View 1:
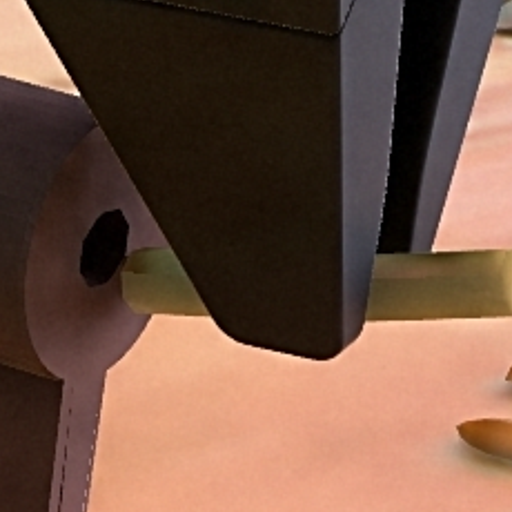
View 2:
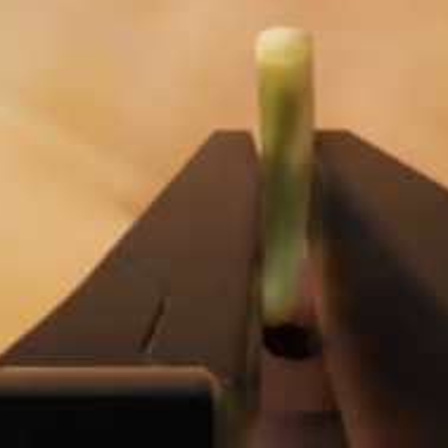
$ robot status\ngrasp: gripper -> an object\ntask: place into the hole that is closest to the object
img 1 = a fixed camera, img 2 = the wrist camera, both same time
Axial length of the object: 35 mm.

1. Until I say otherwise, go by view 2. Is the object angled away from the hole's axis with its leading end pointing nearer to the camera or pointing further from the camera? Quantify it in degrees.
further, 13°
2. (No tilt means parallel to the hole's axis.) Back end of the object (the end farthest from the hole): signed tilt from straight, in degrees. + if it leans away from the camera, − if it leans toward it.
-13°
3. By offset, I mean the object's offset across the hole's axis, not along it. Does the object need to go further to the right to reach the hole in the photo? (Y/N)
Y
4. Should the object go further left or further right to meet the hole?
right
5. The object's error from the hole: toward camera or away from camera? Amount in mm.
Away from camera, 3 mm.
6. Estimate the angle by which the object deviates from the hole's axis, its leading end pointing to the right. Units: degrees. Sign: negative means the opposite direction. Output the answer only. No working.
1
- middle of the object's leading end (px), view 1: (138, 280)
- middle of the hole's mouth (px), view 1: (104, 248)
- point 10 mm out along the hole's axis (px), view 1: (209, 278)
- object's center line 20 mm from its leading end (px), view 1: (352, 282)
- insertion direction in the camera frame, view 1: [-0.81, -0.25, 0.53]
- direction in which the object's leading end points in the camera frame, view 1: [-0.82, -0.02, 0.58]
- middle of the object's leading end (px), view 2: (269, 308)
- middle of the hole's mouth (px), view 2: (292, 341)
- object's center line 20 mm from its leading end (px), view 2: (278, 164)
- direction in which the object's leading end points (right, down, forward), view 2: [0.02, 0.86, 0.51]
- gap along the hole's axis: 2 mm
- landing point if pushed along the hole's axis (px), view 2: (268, 321)
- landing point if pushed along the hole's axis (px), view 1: (121, 275)
